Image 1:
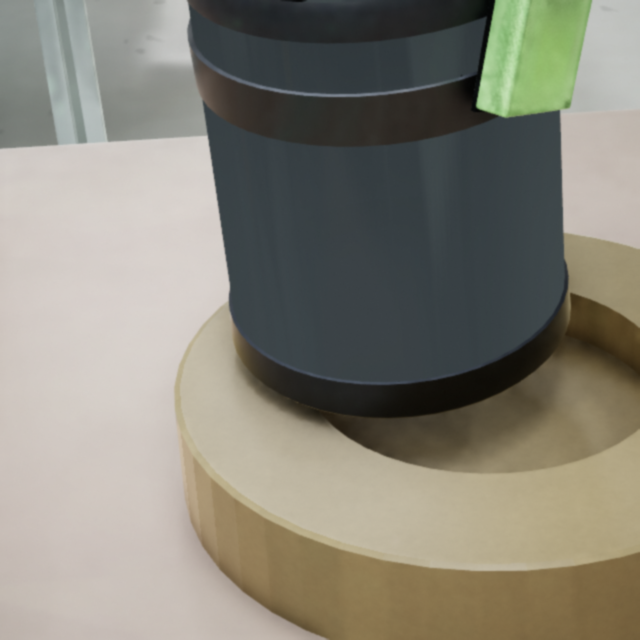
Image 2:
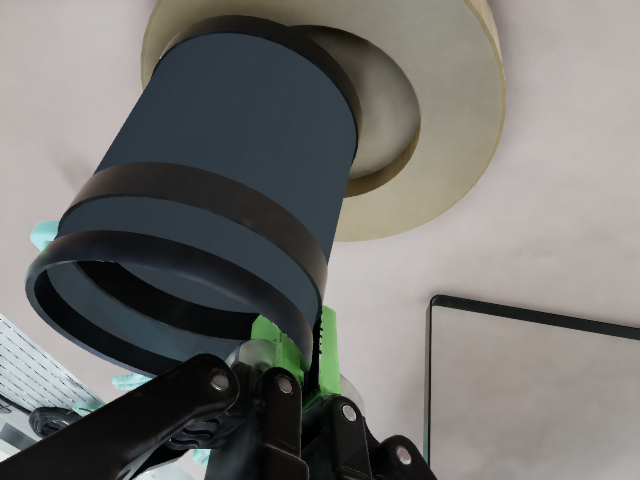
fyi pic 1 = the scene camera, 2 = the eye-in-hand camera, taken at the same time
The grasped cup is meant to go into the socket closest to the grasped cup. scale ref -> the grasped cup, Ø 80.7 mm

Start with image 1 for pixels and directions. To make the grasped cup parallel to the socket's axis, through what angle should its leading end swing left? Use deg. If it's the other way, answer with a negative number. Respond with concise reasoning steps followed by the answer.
Leading end at (399, 315)
50 mm back along its center line: (383, 131)
If it were straight, that would be at (394, 122)
The difference has a component of 10.6 px left
At about 4.5 px/mm, that's 10.6 / 4.5 = 2.4 mm
Its rear end leans asin(2.4 / 50) = 3° that way, so its leading end points right
Answer: +3
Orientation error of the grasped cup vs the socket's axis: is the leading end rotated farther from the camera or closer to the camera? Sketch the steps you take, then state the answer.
If it were straight, the grasped cup would be seen about 59° from end-on
It's seen about 55° from end-on
Its rear end leans 59 - 55 = 4° closer to the camera, so its leading end points farther from the camera
Answer: farther
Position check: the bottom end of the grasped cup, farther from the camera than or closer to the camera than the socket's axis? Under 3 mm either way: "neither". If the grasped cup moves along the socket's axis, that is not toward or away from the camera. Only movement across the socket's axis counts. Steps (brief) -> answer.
Image 1: leading end at (399, 315), socket at (484, 367)
Image 2: leading end at (260, 111), socket at (316, 124)
Let g be the gap along the axis, d the offset away from image 1's camera, and s the offset to the right in image 1
s ≈ -19.8 mm
In image 1 it looks 12.4 mm out along the axis: 0.84 g + 0.54 d + 0.02 s = 12.4
In image 2 it looks 1.0 mm out along the axis: 0.6 g - 0.75 d - 0.26 s = 1.0
Solving: g = 7.7 mm, d = 11.7 mm
Answer: farther
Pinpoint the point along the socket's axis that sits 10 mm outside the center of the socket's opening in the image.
(484, 331)
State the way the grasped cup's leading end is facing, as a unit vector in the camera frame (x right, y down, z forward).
[0.10, 0.81, 0.57]
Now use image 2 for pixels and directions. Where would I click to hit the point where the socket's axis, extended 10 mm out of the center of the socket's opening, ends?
(312, 139)
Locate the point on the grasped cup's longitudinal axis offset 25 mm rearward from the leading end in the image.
(242, 156)
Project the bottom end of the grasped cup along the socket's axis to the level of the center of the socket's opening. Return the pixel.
(264, 100)
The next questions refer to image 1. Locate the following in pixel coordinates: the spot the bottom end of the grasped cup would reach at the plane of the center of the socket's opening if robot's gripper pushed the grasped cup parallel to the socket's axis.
(400, 342)
